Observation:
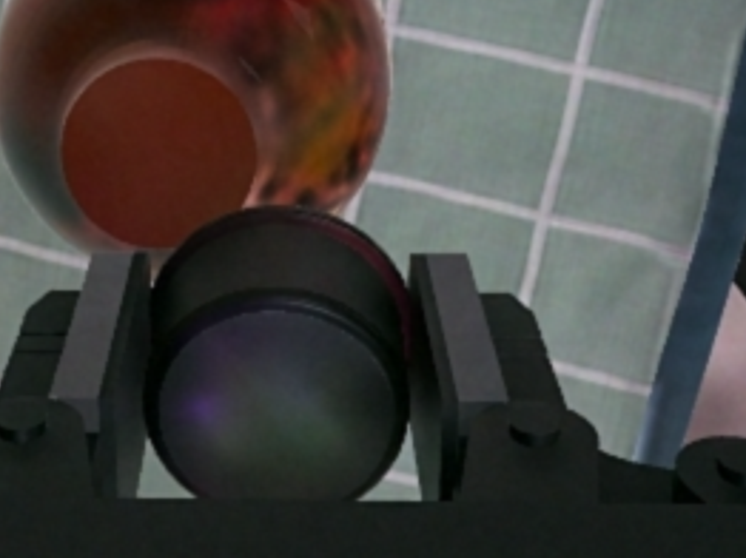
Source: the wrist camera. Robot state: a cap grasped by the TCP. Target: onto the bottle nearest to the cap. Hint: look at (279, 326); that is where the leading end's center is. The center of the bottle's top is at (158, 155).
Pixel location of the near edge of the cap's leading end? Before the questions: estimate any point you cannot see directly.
(312, 207)

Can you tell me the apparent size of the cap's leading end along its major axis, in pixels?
267 px

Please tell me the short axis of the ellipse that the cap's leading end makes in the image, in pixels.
237 px

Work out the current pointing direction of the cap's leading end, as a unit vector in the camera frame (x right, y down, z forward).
[0.06, -0.33, 0.94]

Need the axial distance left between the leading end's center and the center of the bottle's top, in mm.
13.9 mm

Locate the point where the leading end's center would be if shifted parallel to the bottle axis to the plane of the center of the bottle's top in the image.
(283, 287)

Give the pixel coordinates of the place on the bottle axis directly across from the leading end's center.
(145, 184)

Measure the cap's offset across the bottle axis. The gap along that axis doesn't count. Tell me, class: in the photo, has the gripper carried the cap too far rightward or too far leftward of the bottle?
It has carried it too far rightward.

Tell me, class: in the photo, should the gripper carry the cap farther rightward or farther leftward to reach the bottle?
It should carry it farther leftward.

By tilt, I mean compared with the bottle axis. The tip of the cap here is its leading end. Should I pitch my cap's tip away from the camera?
Yes.

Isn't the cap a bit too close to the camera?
No

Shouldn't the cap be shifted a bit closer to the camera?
Yes

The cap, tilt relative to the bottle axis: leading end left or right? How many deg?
Left, 2°
